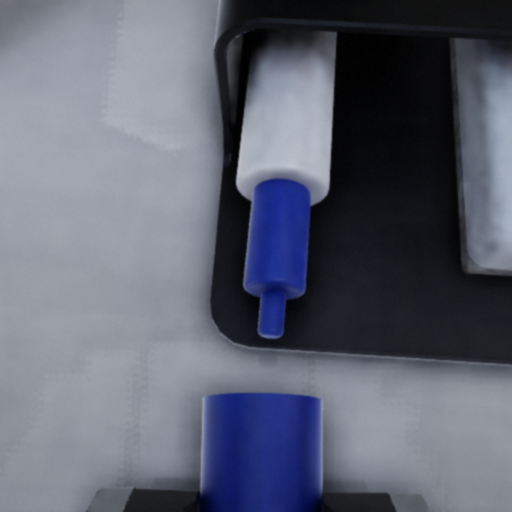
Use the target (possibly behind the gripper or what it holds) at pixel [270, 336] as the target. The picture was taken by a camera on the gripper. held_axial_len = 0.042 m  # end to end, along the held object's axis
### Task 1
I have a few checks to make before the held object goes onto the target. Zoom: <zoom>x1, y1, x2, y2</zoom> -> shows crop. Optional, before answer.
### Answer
<zoom>180, 232, 460, 512</zoom>
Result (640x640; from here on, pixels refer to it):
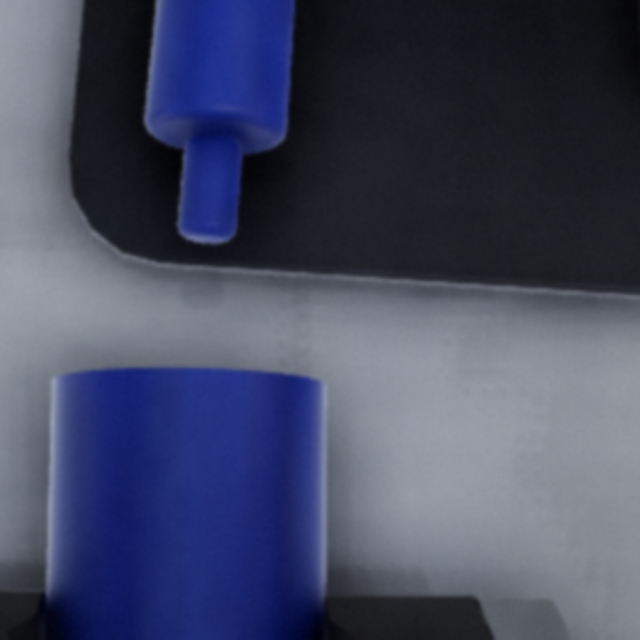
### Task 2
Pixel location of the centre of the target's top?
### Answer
(206, 239)
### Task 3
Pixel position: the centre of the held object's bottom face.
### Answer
(188, 384)
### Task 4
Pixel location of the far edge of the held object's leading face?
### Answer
(188, 397)
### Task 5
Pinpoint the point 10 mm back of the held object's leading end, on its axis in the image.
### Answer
(186, 537)
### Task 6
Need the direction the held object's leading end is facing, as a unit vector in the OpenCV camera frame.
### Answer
[0.02, -0.94, 0.35]
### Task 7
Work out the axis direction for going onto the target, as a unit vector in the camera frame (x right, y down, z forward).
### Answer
[0.07, -0.94, 0.34]
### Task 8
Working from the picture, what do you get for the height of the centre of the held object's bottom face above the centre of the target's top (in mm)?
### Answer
11
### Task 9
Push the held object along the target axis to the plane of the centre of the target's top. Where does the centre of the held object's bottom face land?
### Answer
(199, 230)
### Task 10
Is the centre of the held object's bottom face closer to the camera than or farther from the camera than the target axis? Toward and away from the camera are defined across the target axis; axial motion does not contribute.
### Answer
Closer
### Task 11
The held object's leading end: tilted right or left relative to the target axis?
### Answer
Left
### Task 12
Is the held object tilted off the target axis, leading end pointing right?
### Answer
No
